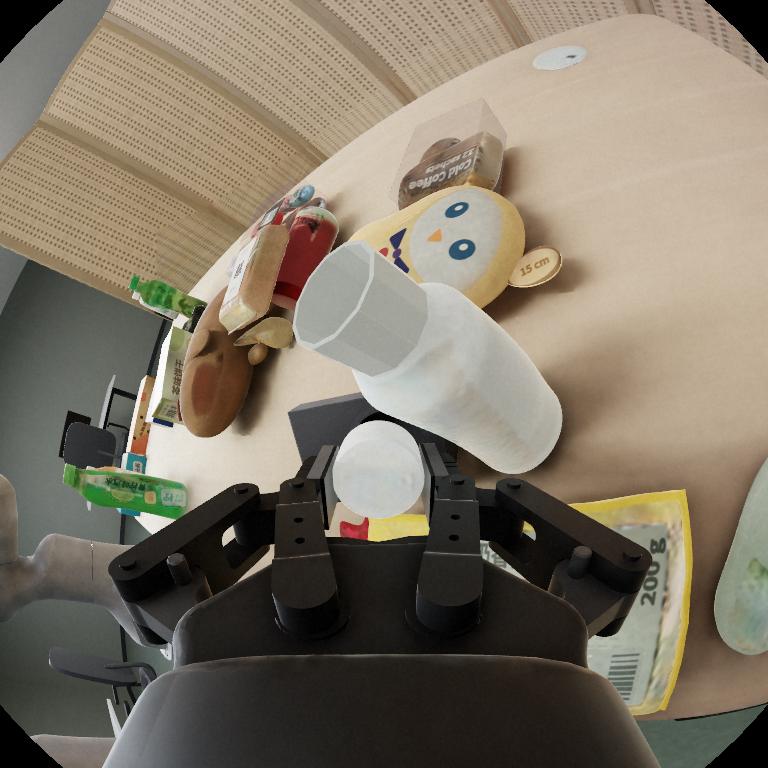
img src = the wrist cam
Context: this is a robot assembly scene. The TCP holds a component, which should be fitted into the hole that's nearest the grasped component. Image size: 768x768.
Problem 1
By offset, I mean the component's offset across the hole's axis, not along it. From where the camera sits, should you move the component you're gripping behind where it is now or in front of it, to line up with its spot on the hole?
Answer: Behind
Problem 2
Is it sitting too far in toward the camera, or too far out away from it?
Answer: Too far in toward the camera
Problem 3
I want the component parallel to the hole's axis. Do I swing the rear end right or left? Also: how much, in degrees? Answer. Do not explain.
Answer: Left, 6 degrees
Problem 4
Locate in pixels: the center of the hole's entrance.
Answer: (387, 446)
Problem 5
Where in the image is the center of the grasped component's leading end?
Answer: (379, 458)
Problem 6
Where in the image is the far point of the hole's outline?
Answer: (377, 477)
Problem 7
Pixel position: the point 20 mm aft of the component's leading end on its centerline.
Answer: (378, 476)
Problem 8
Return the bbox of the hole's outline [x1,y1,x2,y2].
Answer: [352, 411, 423, 479]
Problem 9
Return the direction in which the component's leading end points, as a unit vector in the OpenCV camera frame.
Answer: [0.02, -0.17, 0.99]
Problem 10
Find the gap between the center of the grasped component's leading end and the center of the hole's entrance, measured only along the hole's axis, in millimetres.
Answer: 23 mm
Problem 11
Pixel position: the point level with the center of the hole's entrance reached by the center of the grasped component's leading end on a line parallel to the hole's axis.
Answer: (385, 442)
